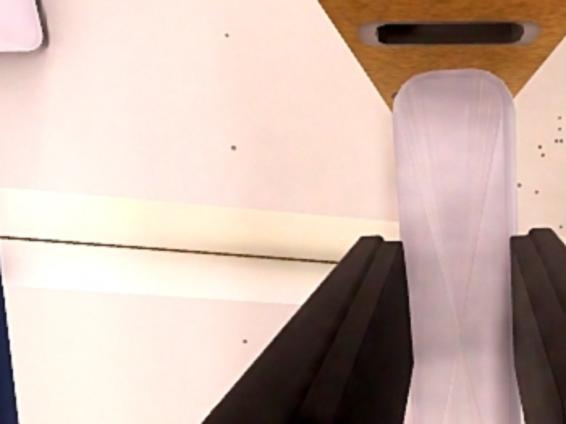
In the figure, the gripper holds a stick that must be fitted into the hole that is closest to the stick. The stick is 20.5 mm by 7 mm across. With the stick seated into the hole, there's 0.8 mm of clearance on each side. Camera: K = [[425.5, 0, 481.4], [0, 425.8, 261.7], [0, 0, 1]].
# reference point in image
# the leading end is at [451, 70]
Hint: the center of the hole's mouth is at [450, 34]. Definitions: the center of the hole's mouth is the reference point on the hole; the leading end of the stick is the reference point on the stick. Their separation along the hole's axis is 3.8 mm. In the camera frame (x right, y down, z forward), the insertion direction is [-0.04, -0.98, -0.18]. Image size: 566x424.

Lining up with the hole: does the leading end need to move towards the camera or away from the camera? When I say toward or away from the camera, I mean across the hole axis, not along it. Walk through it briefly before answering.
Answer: Leading end at [451, 70], hole at [450, 34]
Gap along the axis ≈ 3.8 mm
Pushed straight in, it lands at [450, 45]
Its miss has a component of 11.1 px away from the camera
Scale that way ≈ 2.17 px/mm
Offset = 11.1 / 2.17 = 5.1 mm
Answer: towards

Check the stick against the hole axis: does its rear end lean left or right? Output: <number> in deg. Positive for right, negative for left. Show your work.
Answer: Leading end at [451, 70]
50 mm back along its center line: [464, 361]
If it were straight, that would be at [466, 360]
The difference has a component of 2.1 px left
At about 5.47 px/mm, that's 2.1 / 5.47 = 0.4 mm
Its rear end leans asin(0.4 / 50) = 0° that way
Answer: 0

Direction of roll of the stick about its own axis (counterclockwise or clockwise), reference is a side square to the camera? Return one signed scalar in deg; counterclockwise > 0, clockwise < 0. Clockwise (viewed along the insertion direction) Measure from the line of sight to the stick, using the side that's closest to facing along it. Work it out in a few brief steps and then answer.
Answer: Across its leading end, its midline runs from [407, 73] to [497, 68]
Square to the camera, that would run from [406, 71] to [497, 69]
So it's rolled about 8° counterclockwise
Answer: 8

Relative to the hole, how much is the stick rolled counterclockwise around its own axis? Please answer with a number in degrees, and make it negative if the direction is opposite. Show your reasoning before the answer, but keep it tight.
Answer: Across its leading end, its midline runs from [407, 73] to [497, 68]
Matched to the hole, that would run from [406, 71] to [496, 70]
So it's rolled about 11° counterclockwise
Answer: 11

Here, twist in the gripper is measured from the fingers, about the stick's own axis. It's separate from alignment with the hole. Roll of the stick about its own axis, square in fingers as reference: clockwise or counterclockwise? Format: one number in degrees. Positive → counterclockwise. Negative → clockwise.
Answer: 7
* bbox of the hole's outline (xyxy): [375, 23, 523, 44]
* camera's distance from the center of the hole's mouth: 7.2 cm
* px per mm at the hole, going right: 6.7
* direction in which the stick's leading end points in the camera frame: [-0.03, -0.98, -0.17]
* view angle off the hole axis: 72°
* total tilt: 1°
